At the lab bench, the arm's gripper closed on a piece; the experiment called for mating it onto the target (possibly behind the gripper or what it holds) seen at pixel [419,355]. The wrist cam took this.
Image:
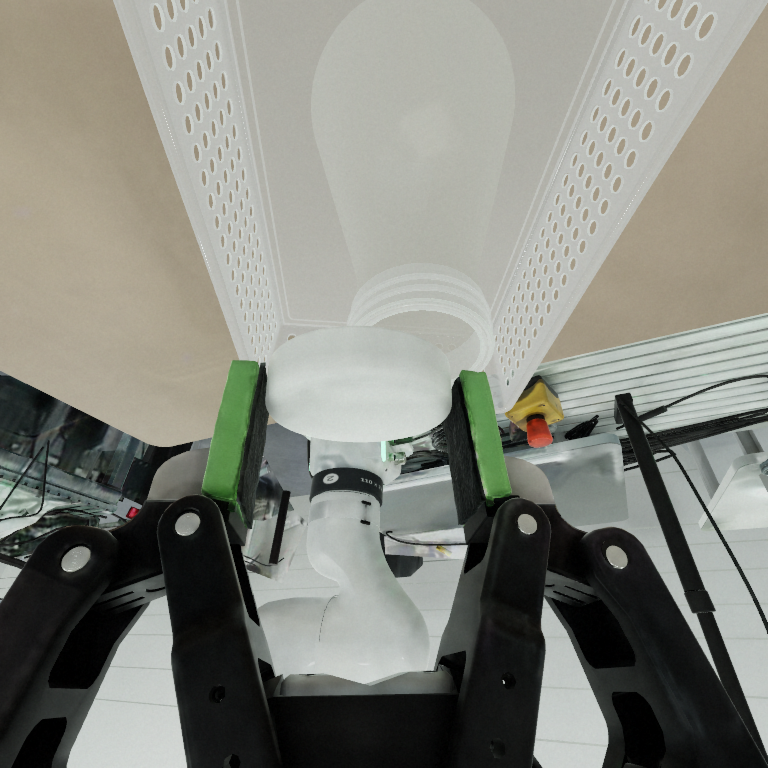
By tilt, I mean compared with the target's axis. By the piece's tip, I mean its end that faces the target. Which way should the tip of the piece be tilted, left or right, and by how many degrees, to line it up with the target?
Right, 2.0 degrees
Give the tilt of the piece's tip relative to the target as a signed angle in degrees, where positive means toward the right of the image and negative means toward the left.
-2.0°
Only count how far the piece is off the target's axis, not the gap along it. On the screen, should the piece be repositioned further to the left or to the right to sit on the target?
It should be repositioned further to the right.
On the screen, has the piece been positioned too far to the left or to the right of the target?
It has been positioned too far to the left.
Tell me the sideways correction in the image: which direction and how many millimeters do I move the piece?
Right, 17.7 mm
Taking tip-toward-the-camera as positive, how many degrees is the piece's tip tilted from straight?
10.2 degrees
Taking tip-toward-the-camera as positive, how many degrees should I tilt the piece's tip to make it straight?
-10.2 degrees
